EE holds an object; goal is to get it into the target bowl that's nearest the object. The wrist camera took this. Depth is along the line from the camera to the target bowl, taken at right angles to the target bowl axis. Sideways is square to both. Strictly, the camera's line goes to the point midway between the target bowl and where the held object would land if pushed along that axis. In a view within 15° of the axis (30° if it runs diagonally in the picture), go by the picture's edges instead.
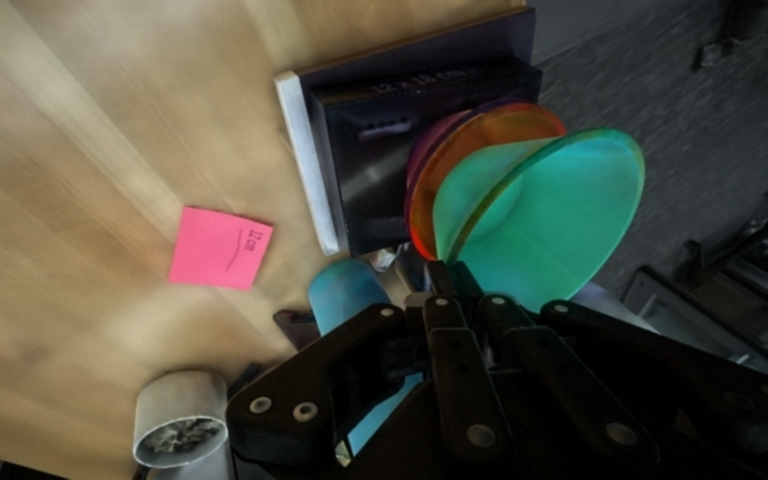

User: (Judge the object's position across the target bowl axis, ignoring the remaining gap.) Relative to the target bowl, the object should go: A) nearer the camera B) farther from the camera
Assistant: B
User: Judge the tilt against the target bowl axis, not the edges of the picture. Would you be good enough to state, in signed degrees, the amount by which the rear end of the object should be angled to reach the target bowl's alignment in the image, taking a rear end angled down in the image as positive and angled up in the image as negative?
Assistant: +3°
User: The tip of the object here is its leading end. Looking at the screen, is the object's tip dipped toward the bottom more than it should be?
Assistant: Yes
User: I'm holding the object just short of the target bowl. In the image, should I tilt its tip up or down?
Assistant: Up
